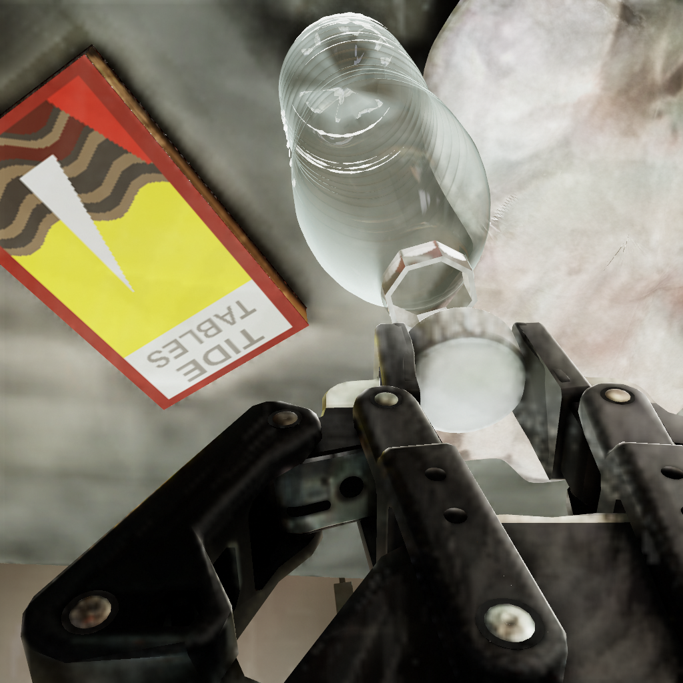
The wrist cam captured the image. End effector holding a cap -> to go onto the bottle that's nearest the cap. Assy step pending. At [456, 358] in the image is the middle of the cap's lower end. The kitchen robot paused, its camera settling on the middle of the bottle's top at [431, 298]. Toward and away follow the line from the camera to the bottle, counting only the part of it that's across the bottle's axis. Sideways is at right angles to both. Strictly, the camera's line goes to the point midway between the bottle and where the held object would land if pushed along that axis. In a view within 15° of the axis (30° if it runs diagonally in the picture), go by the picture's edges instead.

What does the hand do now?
Swing the cap's rear end 3 deg right and 5 deg away from the camera, pivoting on its leading end. Shift the cap 8.0 mm towards the camera. Then guide it straight on.
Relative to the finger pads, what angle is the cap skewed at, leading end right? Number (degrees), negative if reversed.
0
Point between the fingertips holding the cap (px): [454, 359]
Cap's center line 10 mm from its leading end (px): [463, 382]
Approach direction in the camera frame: [-0.11, -0.59, 0.80]
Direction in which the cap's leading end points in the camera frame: [-0.03, -0.55, 0.84]
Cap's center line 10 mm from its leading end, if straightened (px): [466, 384]
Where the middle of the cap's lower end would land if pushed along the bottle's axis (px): [441, 320]
